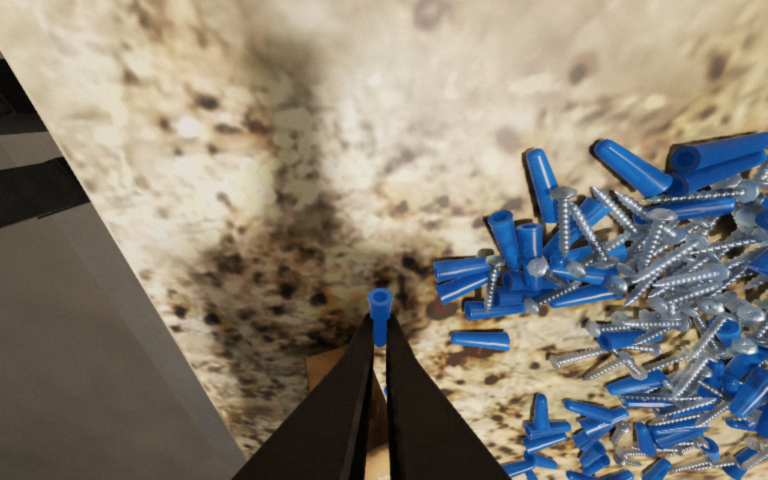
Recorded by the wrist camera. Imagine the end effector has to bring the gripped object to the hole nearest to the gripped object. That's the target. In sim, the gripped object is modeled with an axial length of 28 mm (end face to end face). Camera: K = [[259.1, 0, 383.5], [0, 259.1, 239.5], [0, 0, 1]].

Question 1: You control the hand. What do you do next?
Tilt the gripped object's tail end 5° farther from the camera, pivoting on its leading end. Shift the gripped object 4.4 mm left and 14.5 mm closer to the camera. Then slide it straight in.
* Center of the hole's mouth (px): (368, 408)
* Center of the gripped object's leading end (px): (380, 343)
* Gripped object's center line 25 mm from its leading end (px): (380, 302)
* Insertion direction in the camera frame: [-0.03, 0.89, 0.46]
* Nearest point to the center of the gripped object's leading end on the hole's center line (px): (368, 374)
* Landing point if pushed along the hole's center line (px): (379, 376)
